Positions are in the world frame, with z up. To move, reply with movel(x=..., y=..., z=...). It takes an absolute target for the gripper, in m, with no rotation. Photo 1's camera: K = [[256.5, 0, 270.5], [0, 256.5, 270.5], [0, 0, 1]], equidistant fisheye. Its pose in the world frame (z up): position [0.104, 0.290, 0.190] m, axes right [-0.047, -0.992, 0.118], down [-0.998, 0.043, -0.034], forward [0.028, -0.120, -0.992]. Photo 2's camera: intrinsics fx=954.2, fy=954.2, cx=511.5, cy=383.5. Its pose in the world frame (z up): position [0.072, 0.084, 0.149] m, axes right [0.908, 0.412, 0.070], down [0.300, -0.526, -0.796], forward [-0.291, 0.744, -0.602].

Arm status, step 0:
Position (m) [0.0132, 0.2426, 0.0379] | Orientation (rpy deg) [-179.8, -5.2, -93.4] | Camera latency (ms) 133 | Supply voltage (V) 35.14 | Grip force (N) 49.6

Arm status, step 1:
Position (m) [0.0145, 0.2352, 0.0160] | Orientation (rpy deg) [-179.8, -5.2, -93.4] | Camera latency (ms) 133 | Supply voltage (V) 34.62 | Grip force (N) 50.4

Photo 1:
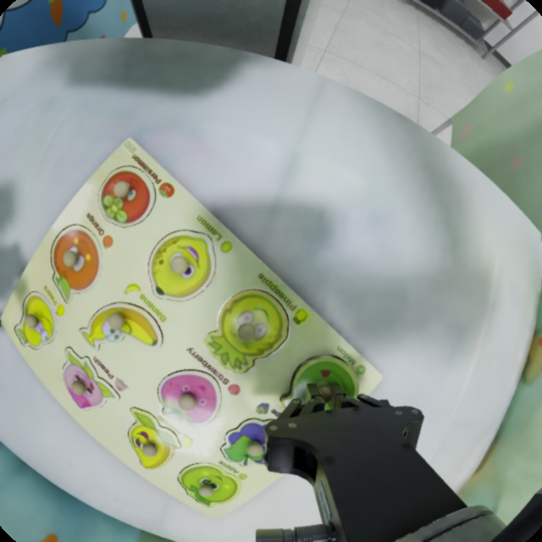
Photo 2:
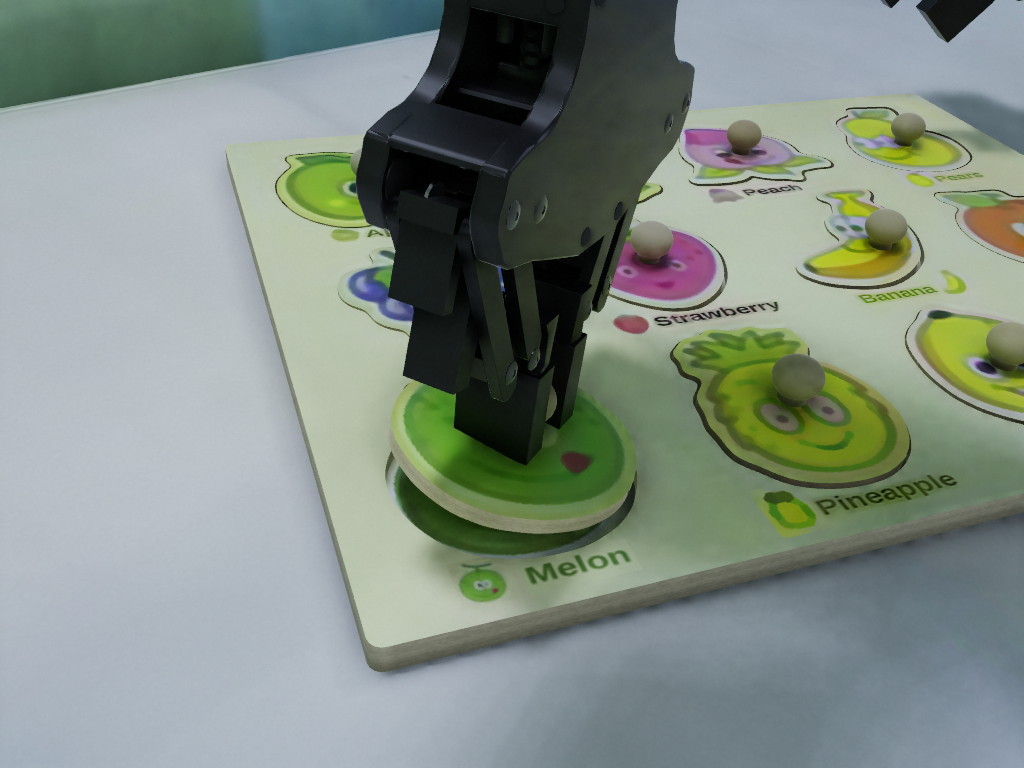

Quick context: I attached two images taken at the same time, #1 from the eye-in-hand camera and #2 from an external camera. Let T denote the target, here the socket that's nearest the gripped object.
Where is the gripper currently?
[0.0145, 0.2352, 0.0160]
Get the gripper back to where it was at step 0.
movel(x=0.0132, y=0.2426, z=0.0379)
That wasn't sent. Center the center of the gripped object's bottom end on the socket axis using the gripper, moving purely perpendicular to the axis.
movel(x=0.0153, y=0.2351, z=0.0160)
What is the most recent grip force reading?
50.4 N
